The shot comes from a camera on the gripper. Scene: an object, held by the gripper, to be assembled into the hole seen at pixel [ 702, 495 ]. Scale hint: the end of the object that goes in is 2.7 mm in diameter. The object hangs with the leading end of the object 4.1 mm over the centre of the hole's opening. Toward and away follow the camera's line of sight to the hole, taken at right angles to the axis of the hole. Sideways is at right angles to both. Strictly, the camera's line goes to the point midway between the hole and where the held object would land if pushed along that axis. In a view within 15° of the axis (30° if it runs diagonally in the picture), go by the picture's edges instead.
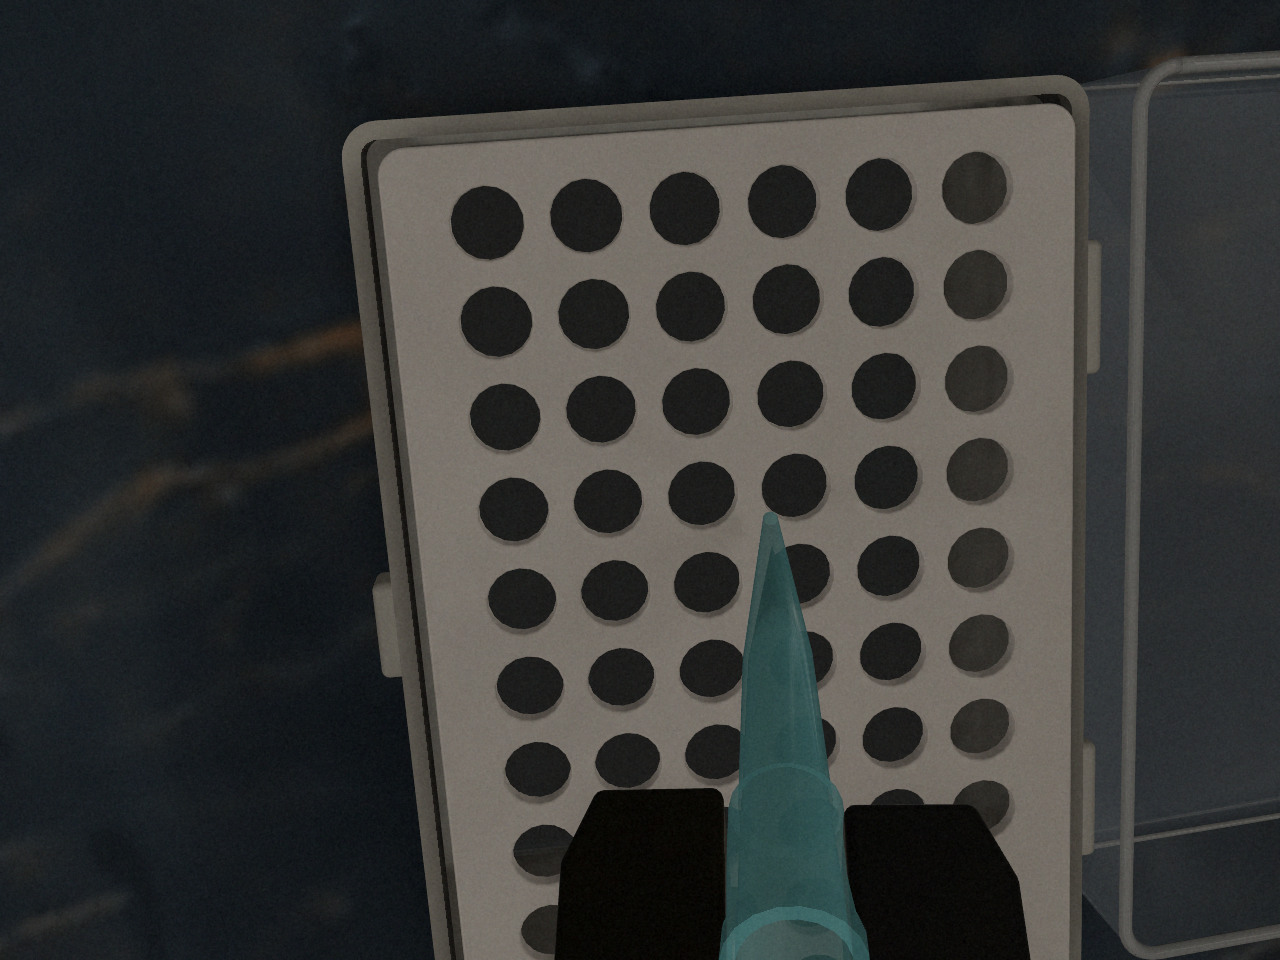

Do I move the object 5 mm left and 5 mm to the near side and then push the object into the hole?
Not yet. Tilt the object's back end 11.8° right and 3.1° to the near side, pivoting on its leading end. Then make that move, and slide it straight in.

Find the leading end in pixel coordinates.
[770, 518]

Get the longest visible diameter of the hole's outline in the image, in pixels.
69

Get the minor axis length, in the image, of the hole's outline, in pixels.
66

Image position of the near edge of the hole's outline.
[685, 467]

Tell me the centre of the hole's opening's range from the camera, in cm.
15.0 cm

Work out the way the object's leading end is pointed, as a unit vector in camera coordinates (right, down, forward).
[0.07, -0.37, 0.93]

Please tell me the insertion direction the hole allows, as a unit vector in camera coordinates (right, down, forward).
[-0.08, -0.23, 0.97]

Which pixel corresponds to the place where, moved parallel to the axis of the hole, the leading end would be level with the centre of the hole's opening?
[763, 508]

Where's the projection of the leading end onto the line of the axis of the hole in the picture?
[707, 505]

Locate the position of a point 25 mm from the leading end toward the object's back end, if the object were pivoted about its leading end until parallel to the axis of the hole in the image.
[818, 587]

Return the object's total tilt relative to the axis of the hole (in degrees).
12.2
